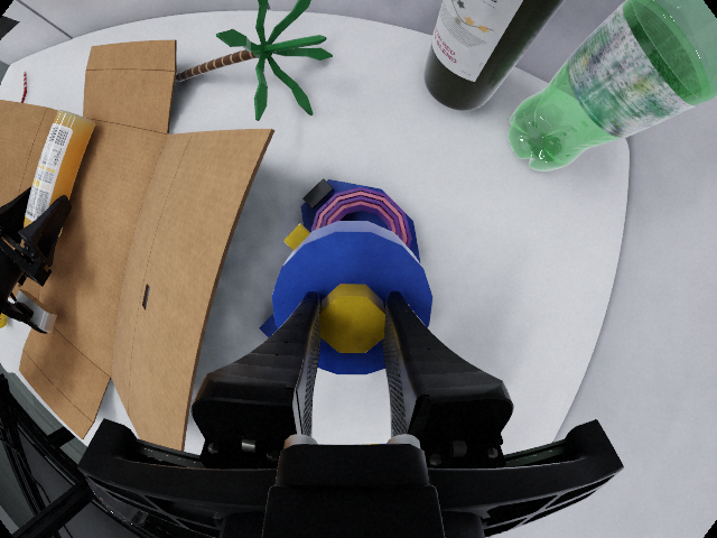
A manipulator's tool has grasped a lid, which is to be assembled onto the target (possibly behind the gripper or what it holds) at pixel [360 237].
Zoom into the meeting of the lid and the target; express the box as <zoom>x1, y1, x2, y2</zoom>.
<zoom>190, 150, 530, 490</zoom>
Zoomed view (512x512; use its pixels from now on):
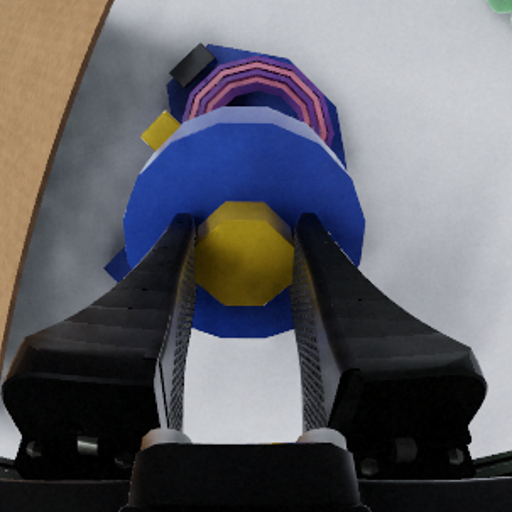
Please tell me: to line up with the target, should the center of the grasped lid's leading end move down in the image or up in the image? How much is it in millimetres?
28.1 mm up
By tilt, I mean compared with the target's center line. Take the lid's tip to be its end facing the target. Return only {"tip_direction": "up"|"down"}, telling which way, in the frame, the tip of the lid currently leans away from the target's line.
{"tip_direction": "up"}
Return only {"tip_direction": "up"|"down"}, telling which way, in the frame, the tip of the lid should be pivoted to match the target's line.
{"tip_direction": "down"}
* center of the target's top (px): (256, 131)
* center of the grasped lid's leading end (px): (244, 208)
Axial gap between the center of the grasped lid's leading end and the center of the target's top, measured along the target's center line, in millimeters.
Unclear from nearly end-on: roughly 12 to 32 mm. A look from the side would settle it.
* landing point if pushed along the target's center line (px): (247, 201)
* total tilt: 17 degrees
